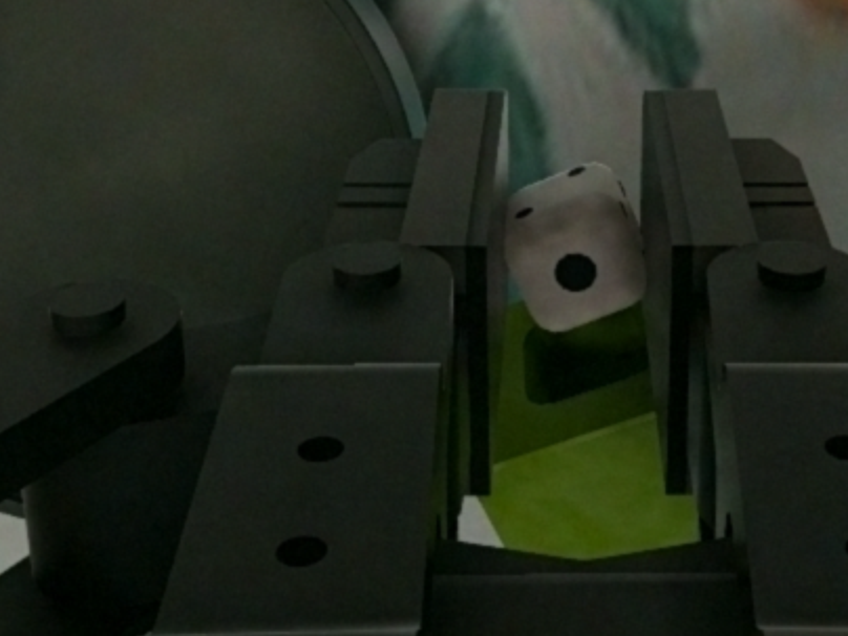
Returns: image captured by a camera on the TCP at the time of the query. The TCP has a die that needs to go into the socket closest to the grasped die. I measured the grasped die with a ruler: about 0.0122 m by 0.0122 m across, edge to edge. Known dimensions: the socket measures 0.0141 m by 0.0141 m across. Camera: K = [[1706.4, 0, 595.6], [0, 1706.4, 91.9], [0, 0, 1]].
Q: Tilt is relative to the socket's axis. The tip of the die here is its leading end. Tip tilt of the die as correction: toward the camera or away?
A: As correction, the tip should be tilted 10° away from the camera.
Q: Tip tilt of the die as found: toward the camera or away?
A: As found, the tip is tilted 10° toward the camera.
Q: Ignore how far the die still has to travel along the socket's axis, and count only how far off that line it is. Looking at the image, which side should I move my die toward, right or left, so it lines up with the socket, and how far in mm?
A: Left, 2.9 mm
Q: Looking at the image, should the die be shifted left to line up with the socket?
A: Yes
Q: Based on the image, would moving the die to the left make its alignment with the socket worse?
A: No
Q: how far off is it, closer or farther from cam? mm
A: closer, 2.8 mm
